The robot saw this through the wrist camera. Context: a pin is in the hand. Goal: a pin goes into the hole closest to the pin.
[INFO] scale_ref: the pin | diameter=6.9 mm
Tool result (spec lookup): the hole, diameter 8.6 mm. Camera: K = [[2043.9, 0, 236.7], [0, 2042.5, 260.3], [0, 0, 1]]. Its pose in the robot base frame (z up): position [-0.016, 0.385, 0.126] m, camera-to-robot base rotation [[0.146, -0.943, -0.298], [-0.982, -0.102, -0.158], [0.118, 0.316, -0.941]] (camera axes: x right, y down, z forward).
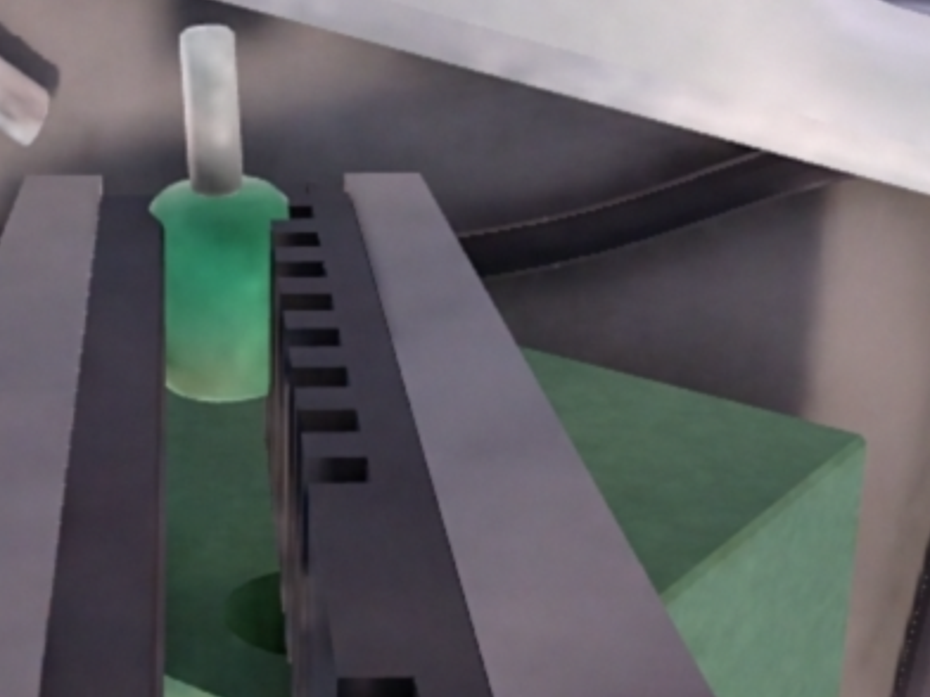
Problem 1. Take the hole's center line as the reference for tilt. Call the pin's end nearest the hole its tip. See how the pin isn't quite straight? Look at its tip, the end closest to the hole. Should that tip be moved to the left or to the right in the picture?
Left
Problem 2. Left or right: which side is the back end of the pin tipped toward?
Left
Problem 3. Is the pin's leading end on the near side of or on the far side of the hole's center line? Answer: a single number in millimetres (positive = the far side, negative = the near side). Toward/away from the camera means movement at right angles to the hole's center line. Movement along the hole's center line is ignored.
4
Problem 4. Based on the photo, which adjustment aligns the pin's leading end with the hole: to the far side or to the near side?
near side
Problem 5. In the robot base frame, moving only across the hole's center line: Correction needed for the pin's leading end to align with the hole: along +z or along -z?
+z
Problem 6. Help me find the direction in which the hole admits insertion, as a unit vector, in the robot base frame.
[-0.99, -0.14, 0.00]
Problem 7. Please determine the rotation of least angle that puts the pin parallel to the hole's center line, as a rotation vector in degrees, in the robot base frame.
[0, 0, -4]
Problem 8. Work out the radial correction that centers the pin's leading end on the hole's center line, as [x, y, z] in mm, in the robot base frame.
[0.5, -3.5, 4.7]
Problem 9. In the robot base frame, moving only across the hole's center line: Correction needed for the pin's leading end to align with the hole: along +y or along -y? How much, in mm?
-y, 3 mm
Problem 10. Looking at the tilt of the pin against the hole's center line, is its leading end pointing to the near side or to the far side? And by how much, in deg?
0 deg
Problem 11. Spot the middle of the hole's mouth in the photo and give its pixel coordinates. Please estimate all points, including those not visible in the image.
(315, 611)
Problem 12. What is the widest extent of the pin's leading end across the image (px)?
149 px
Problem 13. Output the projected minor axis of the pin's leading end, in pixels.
55 px
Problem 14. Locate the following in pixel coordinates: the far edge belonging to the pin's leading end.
(231, 351)
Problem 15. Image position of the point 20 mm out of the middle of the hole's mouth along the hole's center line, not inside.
(322, 198)
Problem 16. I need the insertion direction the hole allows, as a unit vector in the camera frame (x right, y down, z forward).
[0.00, 0.95, 0.32]
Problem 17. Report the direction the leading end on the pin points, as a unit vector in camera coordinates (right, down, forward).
[0.06, 0.95, 0.32]
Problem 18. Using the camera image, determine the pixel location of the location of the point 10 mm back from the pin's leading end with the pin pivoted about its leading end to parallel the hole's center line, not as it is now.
(230, 172)
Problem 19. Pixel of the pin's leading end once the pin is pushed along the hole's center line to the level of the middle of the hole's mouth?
(228, 568)
